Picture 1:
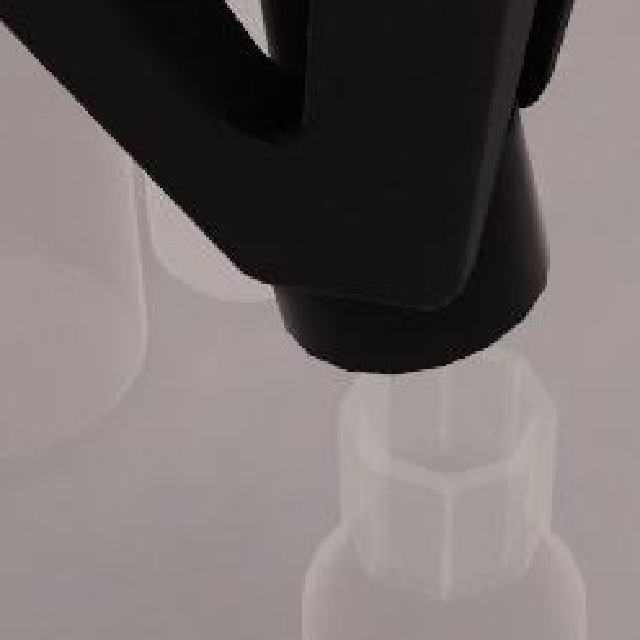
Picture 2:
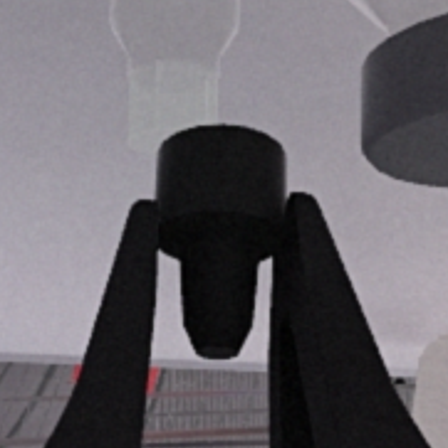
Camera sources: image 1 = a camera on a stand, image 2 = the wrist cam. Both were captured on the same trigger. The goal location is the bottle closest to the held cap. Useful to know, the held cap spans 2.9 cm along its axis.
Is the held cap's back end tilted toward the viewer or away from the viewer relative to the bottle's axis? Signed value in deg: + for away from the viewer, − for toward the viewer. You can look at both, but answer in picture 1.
+3
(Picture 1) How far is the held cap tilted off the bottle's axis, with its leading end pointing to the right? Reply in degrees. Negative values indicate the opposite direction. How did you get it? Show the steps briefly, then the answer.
Leading end at (413, 278)
10 mm back along its center line: (384, 160)
If it were straight, that would be at (414, 164)
The difference has a component of 30.4 px to the left
At about 15.69 px/mm, that's 30.4 / 15.69 = 1.9 mm
Its back end leans asin(1.9 / 10) = 11° that way, so its leading end points to the right
Final answer: +11
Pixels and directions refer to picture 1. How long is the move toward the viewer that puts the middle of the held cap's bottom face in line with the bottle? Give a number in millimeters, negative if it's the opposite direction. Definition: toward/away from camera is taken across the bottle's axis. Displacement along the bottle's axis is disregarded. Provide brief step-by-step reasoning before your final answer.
Picture 1: leading end at (413, 278), bottle at (448, 408)
Picture 2: leading end at (221, 157), bottle at (172, 143)
Let g be the gap along the axis, d the offset away from picture 1's camera, and s the offset to the right in picture 1
s ≈ -2.3 mm
In picture 1 it looks 8.5 mm out along the axis: 0.68 g + 0.74 d + 0.01 s = 8.5
In picture 2 it looks 1.8 mm out along the axis: 0.95 g - 0.11 d + 0.3 s = 1.8
Solving: g = 3.6 mm, d = 8.2 mm
Final answer: +8.2
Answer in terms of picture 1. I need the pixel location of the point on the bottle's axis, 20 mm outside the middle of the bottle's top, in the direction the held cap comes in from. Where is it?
(452, 176)
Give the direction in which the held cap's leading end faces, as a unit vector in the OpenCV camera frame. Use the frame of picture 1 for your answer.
[0.20, 0.80, 0.56]
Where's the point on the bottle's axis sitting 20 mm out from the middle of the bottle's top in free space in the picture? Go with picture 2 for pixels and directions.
(169, 275)
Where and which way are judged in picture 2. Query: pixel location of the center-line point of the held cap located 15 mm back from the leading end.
(220, 253)
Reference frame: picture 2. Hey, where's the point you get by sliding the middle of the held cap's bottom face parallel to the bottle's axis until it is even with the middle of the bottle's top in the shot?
(221, 133)
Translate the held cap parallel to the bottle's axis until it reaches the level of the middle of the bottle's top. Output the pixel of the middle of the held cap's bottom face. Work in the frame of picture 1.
(413, 317)
